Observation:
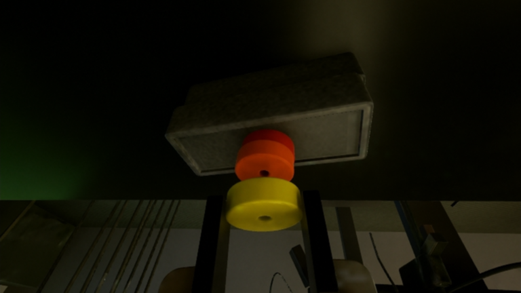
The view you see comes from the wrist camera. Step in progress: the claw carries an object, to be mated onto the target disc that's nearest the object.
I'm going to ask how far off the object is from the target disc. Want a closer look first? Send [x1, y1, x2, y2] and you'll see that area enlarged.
[170, 80, 340, 250]
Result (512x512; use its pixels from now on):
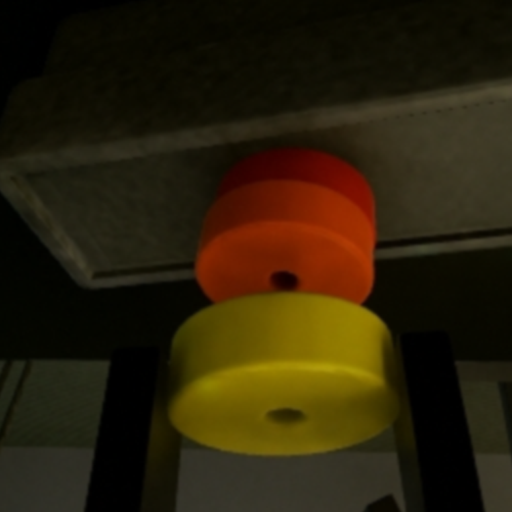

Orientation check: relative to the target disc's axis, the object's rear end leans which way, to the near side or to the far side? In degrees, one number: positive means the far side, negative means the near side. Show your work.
If it were straight, the object would be seen about 60° from end-on
It's seen about 63° from end-on
Its rear end leans 63 - 60 = 3° to the far side, so its leading end points to the near side
So: 3

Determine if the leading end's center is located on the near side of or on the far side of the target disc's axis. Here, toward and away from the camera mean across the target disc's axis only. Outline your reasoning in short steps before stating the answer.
Leading end at [281, 345], target disc at [283, 282]
Gap along the axis ≈ 19.8 mm
Pushed straight on, it lands at [287, 246]
Its miss has a component of 36.3 px to the near side
Scale that way ≈ 3.27 px/mm
Offset = 36.3 / 3.27 = 11.1 mm
So: near side

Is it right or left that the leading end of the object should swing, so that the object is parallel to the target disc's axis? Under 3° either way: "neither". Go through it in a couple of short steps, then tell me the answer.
Leading end at [281, 345]
10 mm back along its center line: [283, 408]
If it were straight, that would be at [278, 406]
The difference has a component of 5.7 px right
At about 6.87 px/mm, that's 5.7 / 6.87 = 0.8 mm
Its rear end leans asin(0.8 / 10) = 5° that way, so its leading end points left
So: right

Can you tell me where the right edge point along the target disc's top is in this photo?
[373, 288]

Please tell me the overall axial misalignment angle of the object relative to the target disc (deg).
5
